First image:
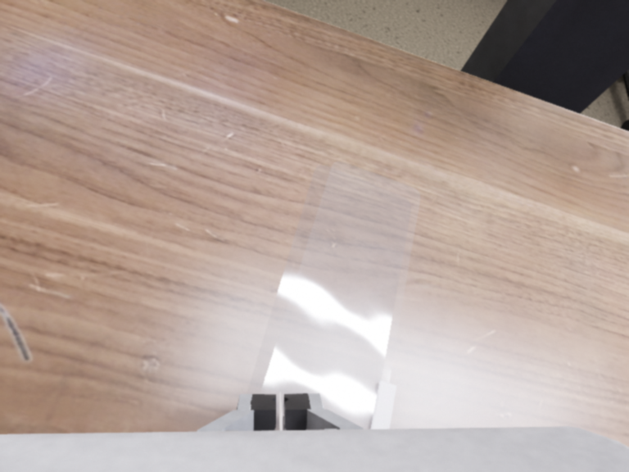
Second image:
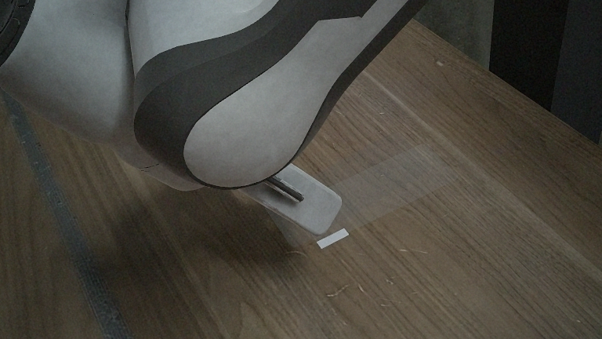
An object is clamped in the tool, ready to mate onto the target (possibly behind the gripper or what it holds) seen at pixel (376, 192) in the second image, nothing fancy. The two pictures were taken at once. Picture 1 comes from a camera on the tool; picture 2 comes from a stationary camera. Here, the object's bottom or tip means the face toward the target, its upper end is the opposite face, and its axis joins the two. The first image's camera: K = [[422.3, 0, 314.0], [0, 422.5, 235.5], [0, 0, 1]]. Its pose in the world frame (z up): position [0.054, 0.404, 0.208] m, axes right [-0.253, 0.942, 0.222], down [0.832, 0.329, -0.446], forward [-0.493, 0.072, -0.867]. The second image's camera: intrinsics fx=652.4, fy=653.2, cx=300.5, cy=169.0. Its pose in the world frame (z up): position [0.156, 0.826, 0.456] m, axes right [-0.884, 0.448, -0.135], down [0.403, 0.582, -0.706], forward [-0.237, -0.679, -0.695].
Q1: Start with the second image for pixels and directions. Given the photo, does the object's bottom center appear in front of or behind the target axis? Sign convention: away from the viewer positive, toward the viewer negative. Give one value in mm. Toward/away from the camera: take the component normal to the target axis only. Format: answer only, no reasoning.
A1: -2
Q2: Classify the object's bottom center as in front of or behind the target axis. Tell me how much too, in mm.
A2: In front, 2 mm
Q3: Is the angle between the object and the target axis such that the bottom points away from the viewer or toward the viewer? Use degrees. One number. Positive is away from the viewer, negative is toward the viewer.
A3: +7
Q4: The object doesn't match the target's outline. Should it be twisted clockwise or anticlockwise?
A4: clockwise
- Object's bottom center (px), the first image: (335, 308)
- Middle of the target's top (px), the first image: (355, 280)
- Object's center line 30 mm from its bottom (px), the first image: (359, 294)
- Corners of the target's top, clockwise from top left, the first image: (333, 157), (426, 191), (386, 448), (255, 407)
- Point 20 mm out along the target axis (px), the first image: (368, 266)
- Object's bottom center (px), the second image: (347, 186)
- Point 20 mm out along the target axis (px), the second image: (374, 177)
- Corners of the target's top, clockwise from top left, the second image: (289, 204), (424, 141), (463, 179), (321, 249)
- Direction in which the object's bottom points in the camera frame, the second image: [0.15, 0.61, 0.78]
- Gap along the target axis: 13 mm
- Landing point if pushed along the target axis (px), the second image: (348, 196)
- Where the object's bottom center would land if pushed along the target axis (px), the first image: (328, 316)
